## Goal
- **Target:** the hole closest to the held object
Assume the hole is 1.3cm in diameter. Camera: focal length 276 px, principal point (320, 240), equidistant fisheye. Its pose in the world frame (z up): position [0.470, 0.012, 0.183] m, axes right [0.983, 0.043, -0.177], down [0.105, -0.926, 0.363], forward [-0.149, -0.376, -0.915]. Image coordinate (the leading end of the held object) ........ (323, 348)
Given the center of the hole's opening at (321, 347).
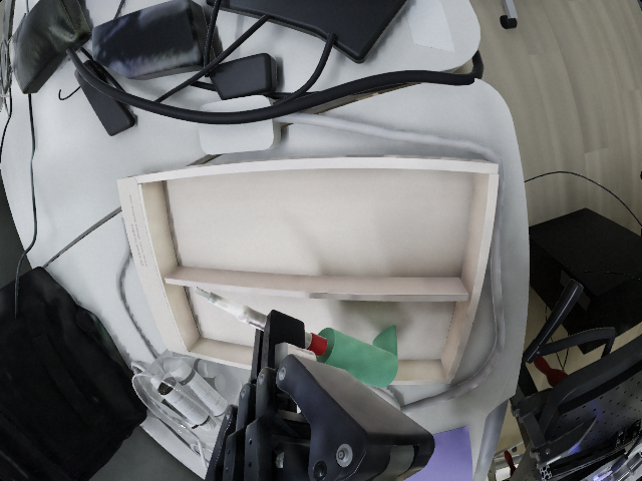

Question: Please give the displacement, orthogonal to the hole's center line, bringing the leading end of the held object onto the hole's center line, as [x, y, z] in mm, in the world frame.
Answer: [-4.0, -3.6, -4.8]
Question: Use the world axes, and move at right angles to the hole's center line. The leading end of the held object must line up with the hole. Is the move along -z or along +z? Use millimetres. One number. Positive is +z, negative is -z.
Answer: -5
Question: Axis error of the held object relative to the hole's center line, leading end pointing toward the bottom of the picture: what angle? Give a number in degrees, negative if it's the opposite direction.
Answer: 0
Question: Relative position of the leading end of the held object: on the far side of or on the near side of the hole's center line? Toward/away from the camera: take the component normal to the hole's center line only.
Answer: near side
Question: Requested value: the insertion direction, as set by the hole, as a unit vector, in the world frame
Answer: [0.80, -0.54, -0.26]
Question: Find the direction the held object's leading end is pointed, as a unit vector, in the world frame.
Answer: [0.81, -0.53, -0.26]
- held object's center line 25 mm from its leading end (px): (287, 333)
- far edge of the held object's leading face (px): (319, 346)
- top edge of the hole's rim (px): (325, 337)
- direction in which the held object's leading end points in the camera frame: [0.82, 0.48, 0.32]
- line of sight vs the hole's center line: 61°
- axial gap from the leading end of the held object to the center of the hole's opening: 2 mm
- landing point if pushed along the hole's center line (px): (326, 349)
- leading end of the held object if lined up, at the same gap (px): (318, 345)
